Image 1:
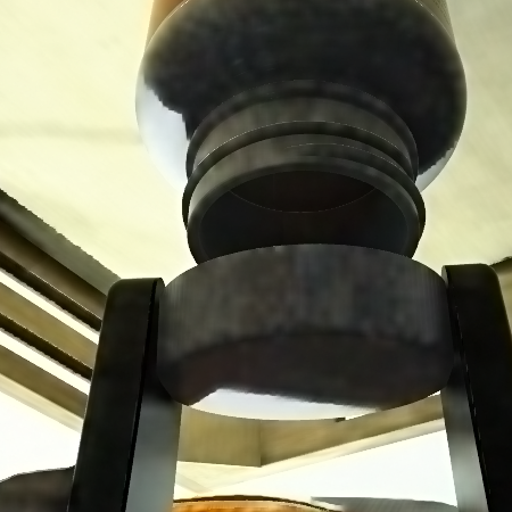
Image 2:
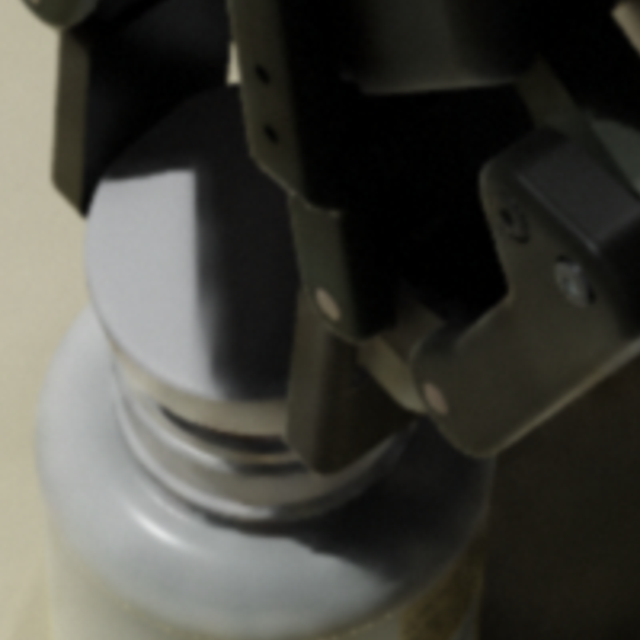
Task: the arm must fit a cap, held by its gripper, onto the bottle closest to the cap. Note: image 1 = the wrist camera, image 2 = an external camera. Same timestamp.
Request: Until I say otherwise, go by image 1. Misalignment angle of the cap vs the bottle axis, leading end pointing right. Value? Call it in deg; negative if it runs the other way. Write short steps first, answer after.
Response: Leading end at [303, 306]
10 mm back along its center line: [306, 376]
If it were straight, that would be at [305, 370]
The difference has a component of 1.5 px right
At about 7.47 px/mm, that's 1.5 / 7.47 = 0.2 mm
Its tail end leans asin(0.2 / 10) = 1° that way, so its leading end points left
=> -1

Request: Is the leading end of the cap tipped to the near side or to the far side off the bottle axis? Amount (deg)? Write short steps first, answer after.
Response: Leading end at [303, 306]
10 mm back along its center line: [306, 376]
If it were straight, that would be at [305, 370]
The difference has a component of 7.6 px to the far side
At about 3.69 px/mm, that's 7.6 / 3.69 = 2.1 mm
Its tail end leans asin(2.1 / 10) = 12° that way, so its leading end points to the near side
=> near side, 12°
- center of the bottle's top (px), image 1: [303, 243]
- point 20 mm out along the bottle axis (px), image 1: [305, 360]
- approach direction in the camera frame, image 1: [-0.01, -0.76, 0.65]
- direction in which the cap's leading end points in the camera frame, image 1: [-0.03, -0.88, 0.48]
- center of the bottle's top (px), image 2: [266, 323]
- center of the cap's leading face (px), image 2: [268, 273]
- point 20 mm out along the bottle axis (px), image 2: [267, 239]
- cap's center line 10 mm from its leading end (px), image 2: [255, 241]
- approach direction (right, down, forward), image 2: [-0.02, 0.47, 0.88]
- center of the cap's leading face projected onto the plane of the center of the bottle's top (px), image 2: [268, 321]
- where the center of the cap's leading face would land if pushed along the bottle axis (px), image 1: [302, 241]

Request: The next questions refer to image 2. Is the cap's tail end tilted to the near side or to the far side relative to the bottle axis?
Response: near side

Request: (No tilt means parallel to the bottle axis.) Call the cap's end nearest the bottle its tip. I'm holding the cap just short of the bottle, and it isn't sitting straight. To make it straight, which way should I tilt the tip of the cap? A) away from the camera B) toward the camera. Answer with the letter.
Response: B
